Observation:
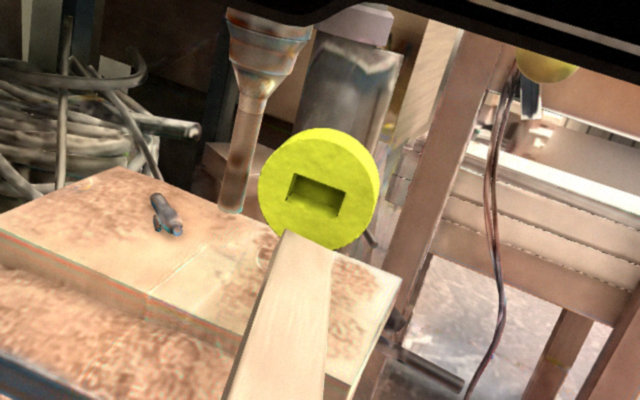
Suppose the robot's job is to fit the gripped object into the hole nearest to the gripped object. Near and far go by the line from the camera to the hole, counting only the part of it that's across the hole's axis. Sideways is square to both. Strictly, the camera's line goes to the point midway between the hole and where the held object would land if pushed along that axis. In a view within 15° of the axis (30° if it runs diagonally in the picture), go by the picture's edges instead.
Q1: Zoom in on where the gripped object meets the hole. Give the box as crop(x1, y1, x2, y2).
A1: crop(190, 110, 480, 400)
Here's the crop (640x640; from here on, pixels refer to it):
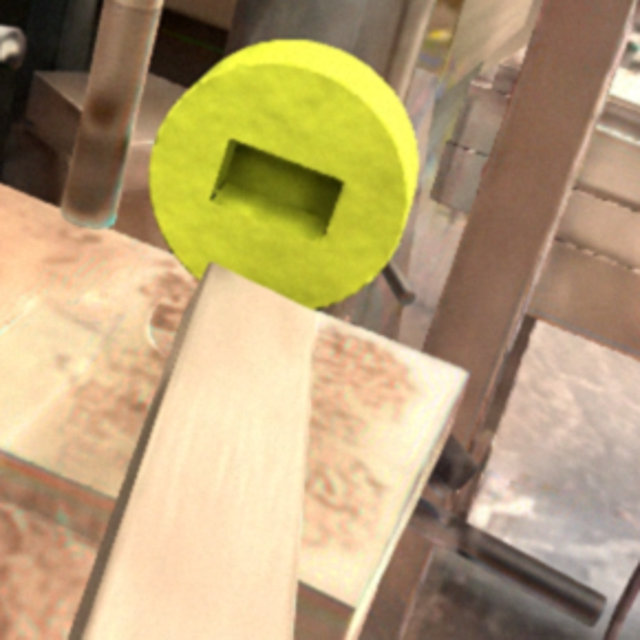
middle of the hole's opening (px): (276, 191)
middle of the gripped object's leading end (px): (250, 314)
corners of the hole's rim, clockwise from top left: (229, 138), (344, 181), (321, 244), (209, 201)
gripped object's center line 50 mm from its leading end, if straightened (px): (195, 417)
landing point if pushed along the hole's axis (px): (279, 259)
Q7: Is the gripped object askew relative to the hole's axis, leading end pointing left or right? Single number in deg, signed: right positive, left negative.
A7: -5.5
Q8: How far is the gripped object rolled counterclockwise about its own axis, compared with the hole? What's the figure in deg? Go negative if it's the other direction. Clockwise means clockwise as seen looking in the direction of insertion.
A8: -7.5
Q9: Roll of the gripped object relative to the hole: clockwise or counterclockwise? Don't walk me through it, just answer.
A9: clockwise
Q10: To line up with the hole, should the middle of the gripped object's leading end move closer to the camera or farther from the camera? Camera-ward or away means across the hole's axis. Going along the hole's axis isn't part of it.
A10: closer
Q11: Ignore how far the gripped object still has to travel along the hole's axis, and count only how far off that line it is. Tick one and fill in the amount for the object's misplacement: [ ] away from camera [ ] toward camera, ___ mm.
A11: Away from camera, 16 mm
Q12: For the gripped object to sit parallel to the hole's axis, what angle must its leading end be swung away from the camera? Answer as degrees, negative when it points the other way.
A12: -6.5
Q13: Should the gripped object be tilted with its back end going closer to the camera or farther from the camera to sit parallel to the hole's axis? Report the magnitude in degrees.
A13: farther, 6.5 deg
